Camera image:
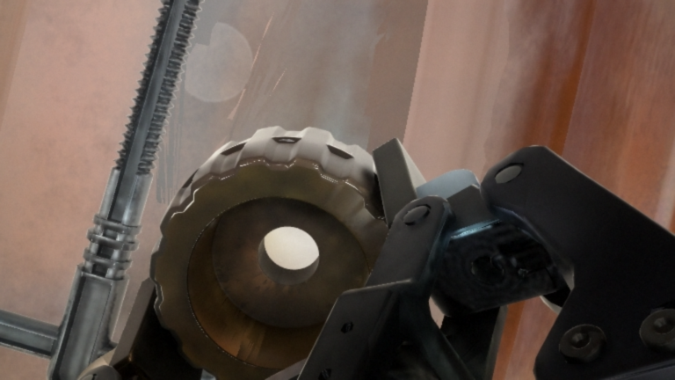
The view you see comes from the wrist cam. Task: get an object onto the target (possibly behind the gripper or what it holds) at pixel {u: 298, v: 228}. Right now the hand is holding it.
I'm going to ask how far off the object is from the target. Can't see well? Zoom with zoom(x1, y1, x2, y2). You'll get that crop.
zoom(130, 30, 480, 380)
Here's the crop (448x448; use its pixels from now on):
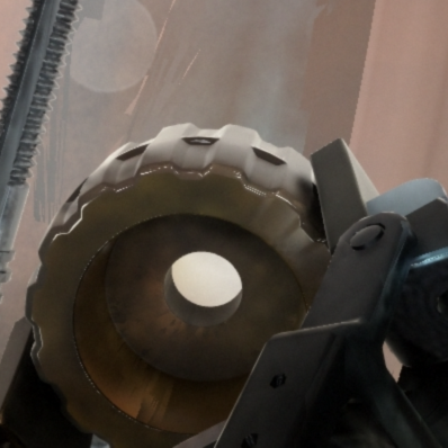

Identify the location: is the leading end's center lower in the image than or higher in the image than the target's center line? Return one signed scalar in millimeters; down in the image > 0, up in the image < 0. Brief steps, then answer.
Leading end at (209, 270), target at (215, 254)
Gap along the axis ≈ 5.3 mm
Pushed straight on, it lands at (211, 265)
Its miss has a component of 11.0 px down in the image
Scale that way ≈ 4.7 px/mm
Offset = 11.0 / 4.7 = 2.3 mm
Answer: 2.3

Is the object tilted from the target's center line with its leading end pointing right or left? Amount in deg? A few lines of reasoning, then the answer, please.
Leading end at (209, 270)
30 mm back along its center line: (191, 324)
If it were straight, that would be at (195, 304)
The difference has a component of 4.4 px left
At about 5.79 px/mm, that's 4.4 / 5.79 = 0.8 mm
Its rear end leans asin(0.8 / 30) = 2° that way, so its leading end points right
Answer: 2° right

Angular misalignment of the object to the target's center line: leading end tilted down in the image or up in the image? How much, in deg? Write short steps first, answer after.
Leading end at (209, 270)
30 mm back along its center line: (191, 324)
If it were straight, that would be at (195, 304)
The difference has a component of 20.4 px down in the image
At about 5.67 px/mm, that's 20.4 / 5.67 = 3.6 mm
Its rear end leans asin(3.6 / 30) = 7° that way, so its leading end points up in the image
Answer: 7° up
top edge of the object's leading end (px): (206, 121)
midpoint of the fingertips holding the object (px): (202, 256)
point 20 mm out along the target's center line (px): (207, 273)
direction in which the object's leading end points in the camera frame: [0.05, -0.25, 0.97]
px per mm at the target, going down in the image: 4.7
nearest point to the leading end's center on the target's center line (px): (213, 258)
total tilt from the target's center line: 7°
